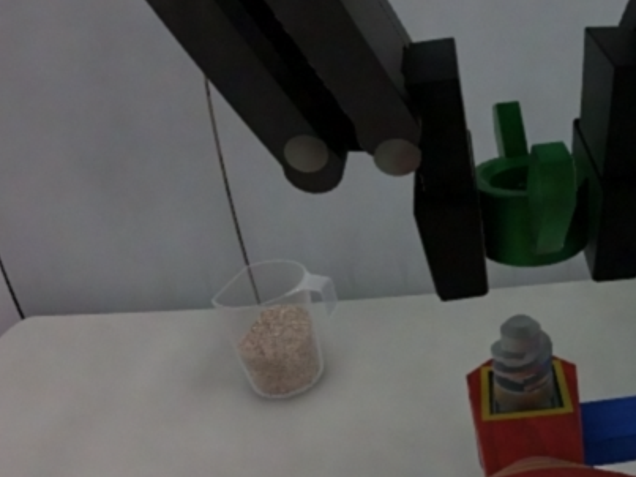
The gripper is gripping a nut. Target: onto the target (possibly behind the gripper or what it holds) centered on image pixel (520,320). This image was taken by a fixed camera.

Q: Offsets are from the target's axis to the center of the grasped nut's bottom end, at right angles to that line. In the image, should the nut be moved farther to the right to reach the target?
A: No

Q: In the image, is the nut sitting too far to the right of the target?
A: Yes

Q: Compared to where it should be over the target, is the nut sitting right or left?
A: right

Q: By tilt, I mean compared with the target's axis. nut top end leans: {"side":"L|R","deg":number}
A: {"side":"L","deg":2}

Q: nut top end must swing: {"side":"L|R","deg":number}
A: {"side":"R","deg":2}

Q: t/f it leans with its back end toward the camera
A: true

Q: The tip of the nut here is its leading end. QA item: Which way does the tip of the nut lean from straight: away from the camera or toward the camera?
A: The tip leans 5° away from the camera.
